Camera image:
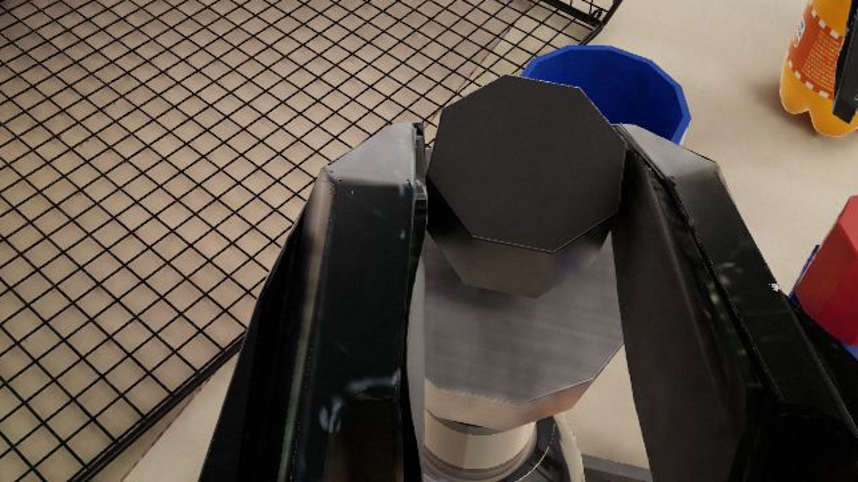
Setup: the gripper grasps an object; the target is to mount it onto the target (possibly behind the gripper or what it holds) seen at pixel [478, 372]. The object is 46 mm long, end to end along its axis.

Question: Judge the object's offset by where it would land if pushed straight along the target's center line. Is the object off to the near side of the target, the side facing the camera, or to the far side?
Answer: near
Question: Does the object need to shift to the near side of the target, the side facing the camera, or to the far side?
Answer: far
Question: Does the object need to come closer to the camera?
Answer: No.
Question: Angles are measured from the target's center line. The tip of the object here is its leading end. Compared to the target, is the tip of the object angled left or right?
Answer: Left.
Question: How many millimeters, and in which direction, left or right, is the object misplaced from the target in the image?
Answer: 1 mm, right
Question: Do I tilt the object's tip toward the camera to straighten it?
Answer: Yes.
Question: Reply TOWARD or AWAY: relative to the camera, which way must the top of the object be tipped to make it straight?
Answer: AWAY
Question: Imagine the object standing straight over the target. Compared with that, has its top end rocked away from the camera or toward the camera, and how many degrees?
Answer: Toward the camera, 15 degrees.
